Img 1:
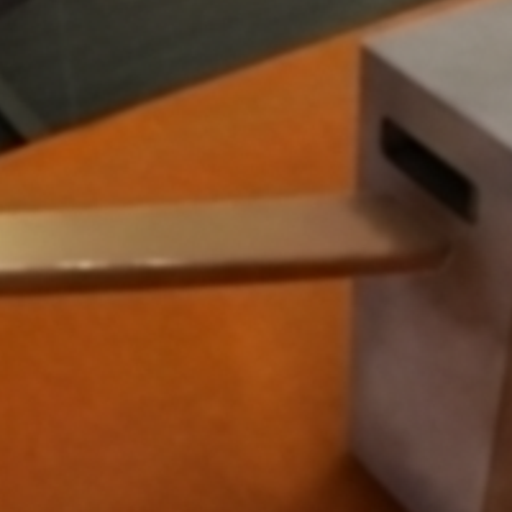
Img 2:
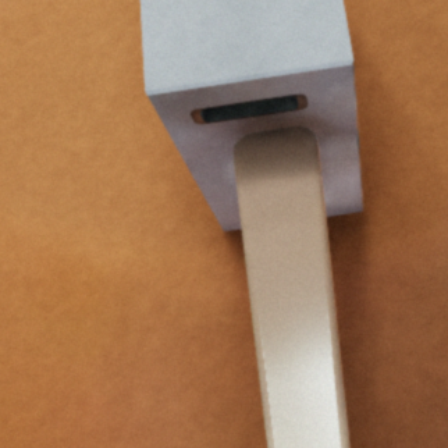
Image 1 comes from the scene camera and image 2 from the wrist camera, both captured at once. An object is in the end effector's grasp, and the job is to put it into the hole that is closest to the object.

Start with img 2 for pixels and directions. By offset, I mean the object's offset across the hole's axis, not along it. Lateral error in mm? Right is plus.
2.9 mm

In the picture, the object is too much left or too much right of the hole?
Too much right

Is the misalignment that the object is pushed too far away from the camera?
Yes

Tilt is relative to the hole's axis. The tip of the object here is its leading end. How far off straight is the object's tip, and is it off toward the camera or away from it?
21°, away from the camera

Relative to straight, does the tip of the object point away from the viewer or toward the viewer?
away
